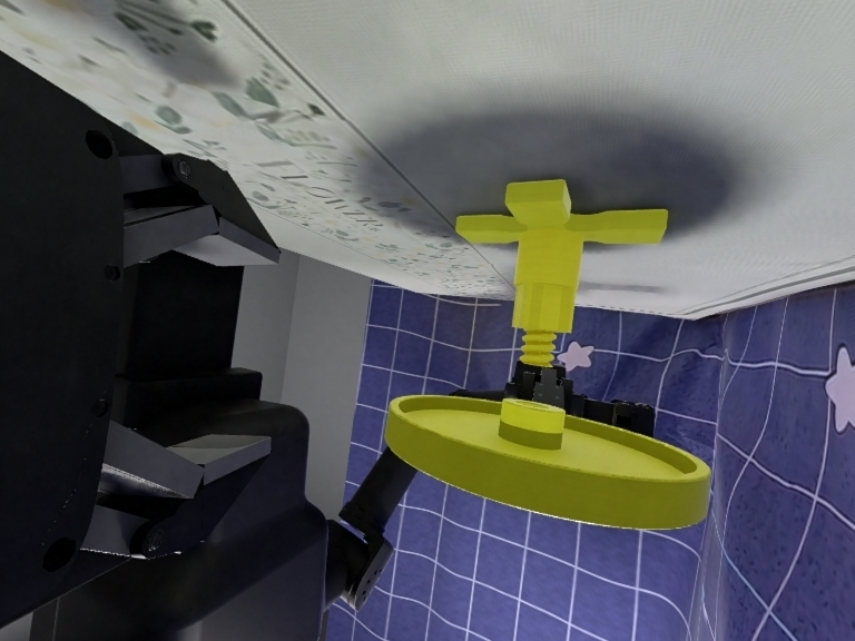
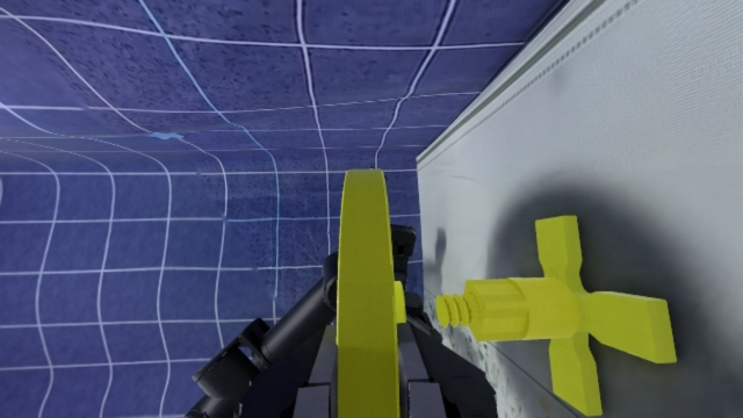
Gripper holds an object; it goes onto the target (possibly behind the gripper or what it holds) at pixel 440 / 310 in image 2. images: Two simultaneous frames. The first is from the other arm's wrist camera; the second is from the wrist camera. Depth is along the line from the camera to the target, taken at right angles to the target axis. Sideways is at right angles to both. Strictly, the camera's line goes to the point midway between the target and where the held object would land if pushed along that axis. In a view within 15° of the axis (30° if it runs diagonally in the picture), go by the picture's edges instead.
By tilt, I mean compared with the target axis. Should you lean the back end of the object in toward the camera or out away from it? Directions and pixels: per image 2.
toward

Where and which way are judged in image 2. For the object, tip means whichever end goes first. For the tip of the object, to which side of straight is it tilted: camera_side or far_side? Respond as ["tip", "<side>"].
["tip", "camera_side"]

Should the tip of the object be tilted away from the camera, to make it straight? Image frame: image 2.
Yes
